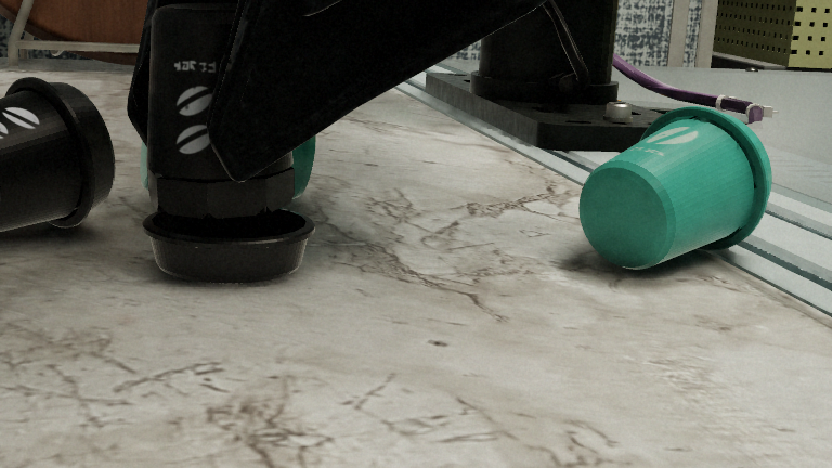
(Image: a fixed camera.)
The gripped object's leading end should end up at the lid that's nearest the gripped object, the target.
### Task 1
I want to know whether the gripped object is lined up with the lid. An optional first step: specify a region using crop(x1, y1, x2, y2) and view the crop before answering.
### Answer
crop(70, 0, 400, 330)
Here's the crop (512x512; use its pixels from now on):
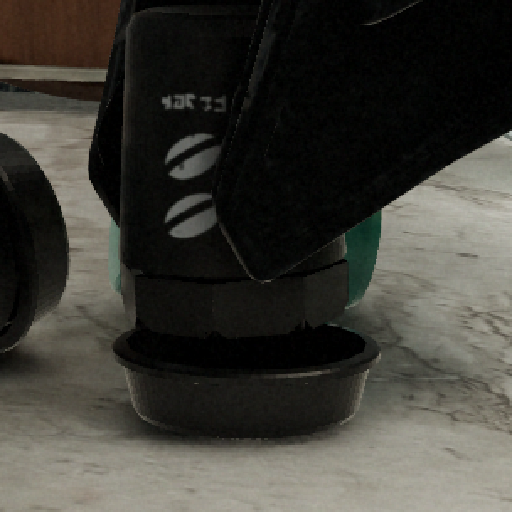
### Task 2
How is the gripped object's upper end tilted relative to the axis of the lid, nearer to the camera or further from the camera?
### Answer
nearer
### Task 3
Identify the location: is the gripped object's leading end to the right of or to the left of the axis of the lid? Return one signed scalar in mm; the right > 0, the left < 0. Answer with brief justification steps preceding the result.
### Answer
Leading end at [235, 311], lid at [248, 341]
Gap along the axis ≈ 3.9 mm
Pushed straight in, it lands at [234, 338]
Its miss has a component of 13.2 px to the left
Scale that way ≈ 7.34 px/mm
Offset = 13.2 / 7.34 = 1.8 mm
Answer: -1.8
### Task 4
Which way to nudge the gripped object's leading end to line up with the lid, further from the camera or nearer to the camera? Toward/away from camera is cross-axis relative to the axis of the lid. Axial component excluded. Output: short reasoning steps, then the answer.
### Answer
Leading end at [235, 311], lid at [248, 341]
Gap along the axis ≈ 3.9 mm
Pushed straight in, it lands at [234, 338]
Its miss has a component of 3.6 px further from the camera
Scale that way ≈ 1.64 px/mm
Offset = 3.6 / 1.64 = 2.2 mm
Answer: nearer
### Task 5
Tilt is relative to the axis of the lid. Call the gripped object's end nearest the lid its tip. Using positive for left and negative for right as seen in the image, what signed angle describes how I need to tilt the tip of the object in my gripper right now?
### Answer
3°
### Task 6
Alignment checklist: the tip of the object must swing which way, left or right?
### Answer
left
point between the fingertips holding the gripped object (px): [140, 168]
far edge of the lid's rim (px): [247, 316]
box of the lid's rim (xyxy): [126, 317, 365, 370]
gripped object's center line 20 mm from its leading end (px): [230, 167]
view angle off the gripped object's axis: 76°
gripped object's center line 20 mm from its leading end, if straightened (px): [236, 167]
